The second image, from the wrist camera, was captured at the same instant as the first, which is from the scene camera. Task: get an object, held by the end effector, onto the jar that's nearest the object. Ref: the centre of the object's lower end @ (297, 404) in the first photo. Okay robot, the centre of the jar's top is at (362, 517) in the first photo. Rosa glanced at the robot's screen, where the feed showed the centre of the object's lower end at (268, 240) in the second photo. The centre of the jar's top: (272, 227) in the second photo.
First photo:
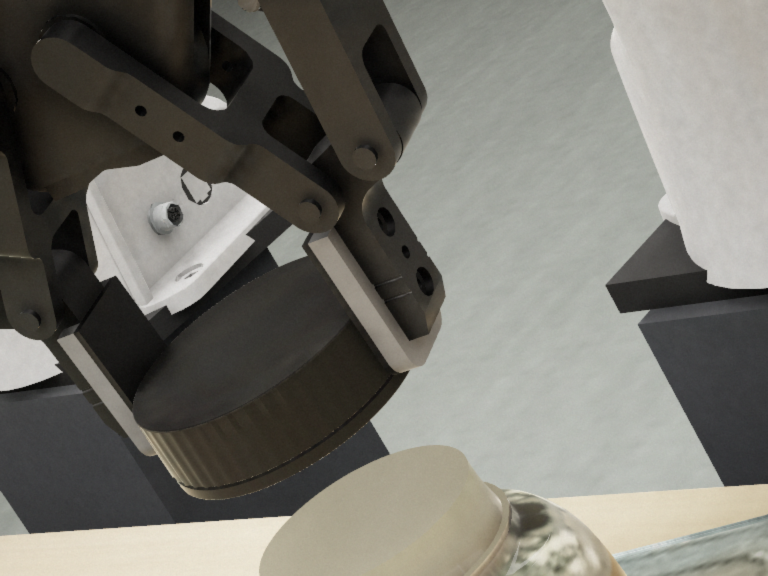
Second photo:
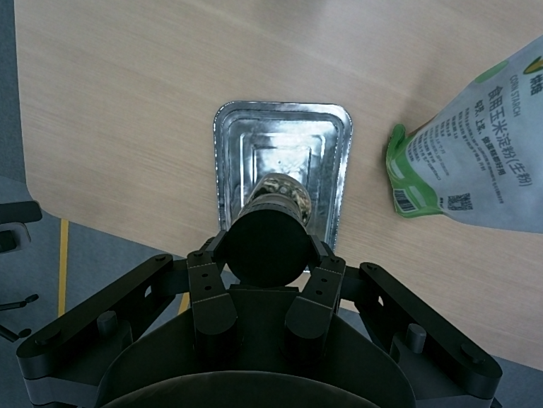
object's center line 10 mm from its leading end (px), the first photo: (273, 370)
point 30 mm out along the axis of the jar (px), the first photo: (299, 412)
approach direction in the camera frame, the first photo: [0.48, 0.82, 0.31]
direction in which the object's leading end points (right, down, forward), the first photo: [0.51, 0.77, 0.37]
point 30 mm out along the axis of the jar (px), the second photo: (271, 242)
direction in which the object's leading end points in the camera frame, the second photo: [0.01, -0.22, 0.97]
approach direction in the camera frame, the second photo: [0.03, -0.30, 0.95]
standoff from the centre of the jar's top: 34 mm
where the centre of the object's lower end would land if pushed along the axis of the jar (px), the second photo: (269, 223)
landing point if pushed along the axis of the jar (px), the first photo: (369, 522)
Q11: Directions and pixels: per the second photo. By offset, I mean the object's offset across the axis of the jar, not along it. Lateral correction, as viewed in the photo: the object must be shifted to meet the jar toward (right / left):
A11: Right
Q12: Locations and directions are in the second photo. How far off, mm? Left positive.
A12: 3 mm
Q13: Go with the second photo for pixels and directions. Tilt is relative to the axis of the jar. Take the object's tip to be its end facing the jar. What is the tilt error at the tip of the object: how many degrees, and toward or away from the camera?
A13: 5° away from the camera
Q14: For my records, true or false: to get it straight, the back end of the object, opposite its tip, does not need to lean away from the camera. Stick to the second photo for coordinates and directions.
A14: False
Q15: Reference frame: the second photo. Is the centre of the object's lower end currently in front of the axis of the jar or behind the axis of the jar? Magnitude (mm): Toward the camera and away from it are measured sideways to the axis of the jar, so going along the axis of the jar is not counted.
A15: in front, 3 mm
